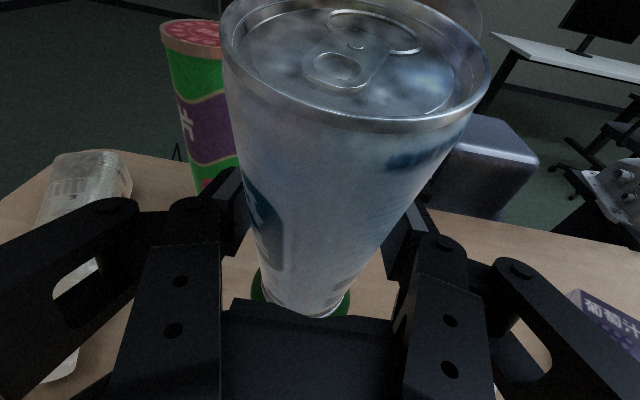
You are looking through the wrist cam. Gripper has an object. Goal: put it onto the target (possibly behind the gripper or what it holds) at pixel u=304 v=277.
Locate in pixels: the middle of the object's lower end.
[306, 269]
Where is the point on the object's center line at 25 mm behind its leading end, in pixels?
[310, 253]
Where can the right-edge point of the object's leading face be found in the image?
[349, 280]
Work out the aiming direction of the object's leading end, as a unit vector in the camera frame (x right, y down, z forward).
[-0.12, 0.55, 0.82]
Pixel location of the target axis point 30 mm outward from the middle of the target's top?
[311, 249]
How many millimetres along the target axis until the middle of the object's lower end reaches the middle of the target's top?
8.0 mm
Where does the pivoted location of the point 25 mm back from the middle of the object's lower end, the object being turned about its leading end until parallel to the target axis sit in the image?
[312, 244]
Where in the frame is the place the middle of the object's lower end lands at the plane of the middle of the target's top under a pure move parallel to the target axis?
[304, 276]
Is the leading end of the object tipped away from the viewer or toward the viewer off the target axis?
away
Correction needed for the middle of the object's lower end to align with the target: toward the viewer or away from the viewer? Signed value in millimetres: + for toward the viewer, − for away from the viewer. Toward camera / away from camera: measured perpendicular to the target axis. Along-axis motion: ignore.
0.8
